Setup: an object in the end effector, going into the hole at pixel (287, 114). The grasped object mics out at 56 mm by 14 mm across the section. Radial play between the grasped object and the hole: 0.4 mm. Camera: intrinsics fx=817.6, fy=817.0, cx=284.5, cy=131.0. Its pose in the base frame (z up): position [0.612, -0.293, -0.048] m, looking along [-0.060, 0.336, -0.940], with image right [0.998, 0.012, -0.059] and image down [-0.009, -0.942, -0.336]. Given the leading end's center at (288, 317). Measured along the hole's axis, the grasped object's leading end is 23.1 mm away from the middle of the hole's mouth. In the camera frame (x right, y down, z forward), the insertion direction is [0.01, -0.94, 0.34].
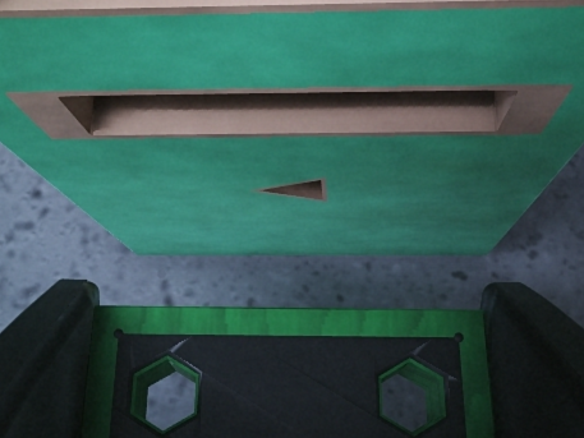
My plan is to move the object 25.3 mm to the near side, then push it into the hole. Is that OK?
Not yet. Tilt the object's rear end 5° to the far side, pivoting on its leading end. Twist it 5° counterclockwise, as seen from its rear end. Then make that move, and slide it straight in.
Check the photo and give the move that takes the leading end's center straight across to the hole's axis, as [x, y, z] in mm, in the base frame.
[1.0, 0.0, 25.2]
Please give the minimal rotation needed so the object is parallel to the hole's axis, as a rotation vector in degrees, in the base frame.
[5, 0, -1]
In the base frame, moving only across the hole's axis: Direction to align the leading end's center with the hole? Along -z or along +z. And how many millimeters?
25.2 mm +z
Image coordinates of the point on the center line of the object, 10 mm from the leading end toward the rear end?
(287, 386)
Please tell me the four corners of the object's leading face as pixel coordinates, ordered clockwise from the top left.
(92, 304), (484, 309), (463, 327), (109, 324)
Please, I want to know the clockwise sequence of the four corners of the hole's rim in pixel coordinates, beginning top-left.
(56, 96), (519, 89), (497, 131), (90, 135)
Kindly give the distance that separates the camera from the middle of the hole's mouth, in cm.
10.7 cm
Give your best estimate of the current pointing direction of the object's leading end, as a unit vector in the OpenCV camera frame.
[0.01, -0.91, 0.41]
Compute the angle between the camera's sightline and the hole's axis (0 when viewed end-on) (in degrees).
69
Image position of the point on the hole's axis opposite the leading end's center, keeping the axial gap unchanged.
(285, 291)
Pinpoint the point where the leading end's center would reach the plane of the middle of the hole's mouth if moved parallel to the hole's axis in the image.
(289, 170)
